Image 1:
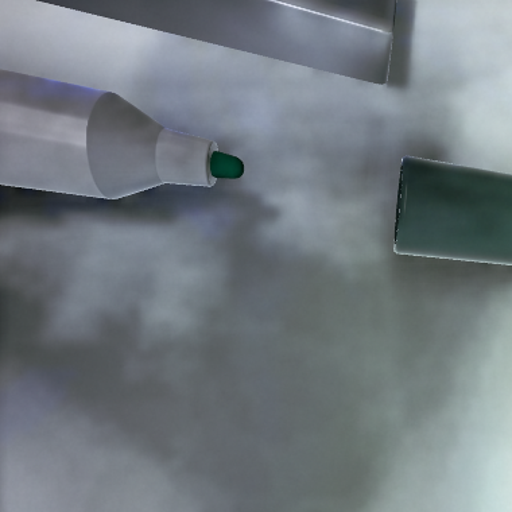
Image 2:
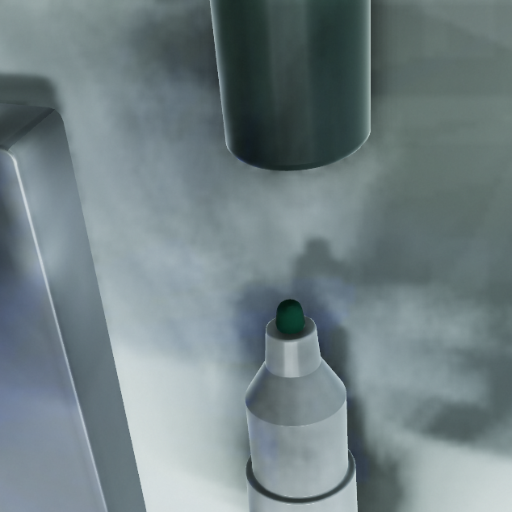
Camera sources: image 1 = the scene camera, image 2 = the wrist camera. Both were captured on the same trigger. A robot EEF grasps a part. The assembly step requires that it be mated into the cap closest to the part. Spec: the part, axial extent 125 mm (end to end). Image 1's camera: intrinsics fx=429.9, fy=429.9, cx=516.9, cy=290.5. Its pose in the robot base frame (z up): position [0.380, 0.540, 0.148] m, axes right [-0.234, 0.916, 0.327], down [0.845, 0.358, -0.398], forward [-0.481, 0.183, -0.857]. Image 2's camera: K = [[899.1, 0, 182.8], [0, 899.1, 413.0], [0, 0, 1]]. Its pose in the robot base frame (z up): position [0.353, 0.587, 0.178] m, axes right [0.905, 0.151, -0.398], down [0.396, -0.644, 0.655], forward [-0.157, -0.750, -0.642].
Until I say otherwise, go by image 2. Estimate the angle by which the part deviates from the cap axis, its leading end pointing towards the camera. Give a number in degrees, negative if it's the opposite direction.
-4.6
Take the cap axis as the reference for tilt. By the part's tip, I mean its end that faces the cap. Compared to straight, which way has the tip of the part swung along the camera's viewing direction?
Away from the camera
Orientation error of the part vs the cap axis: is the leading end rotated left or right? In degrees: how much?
0.2 degrees right
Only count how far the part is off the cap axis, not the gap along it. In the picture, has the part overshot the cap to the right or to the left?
It has overshot to the left.
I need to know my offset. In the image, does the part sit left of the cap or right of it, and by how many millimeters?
Left of it, 2.4 mm
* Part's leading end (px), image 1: (243, 169)
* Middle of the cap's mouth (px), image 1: (398, 205)
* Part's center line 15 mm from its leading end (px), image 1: (123, 148)
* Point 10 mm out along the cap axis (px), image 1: (337, 196)
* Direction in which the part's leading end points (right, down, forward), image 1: [0.92, 0.09, 0.39]
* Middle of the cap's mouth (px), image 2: (297, 137)
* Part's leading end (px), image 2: (289, 301)
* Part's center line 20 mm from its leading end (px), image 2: (296, 415)
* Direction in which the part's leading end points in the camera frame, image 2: [-0.13, -0.78, -0.61]
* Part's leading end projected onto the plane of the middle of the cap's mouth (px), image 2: (277, 138)
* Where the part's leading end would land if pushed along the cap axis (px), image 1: (399, 192)
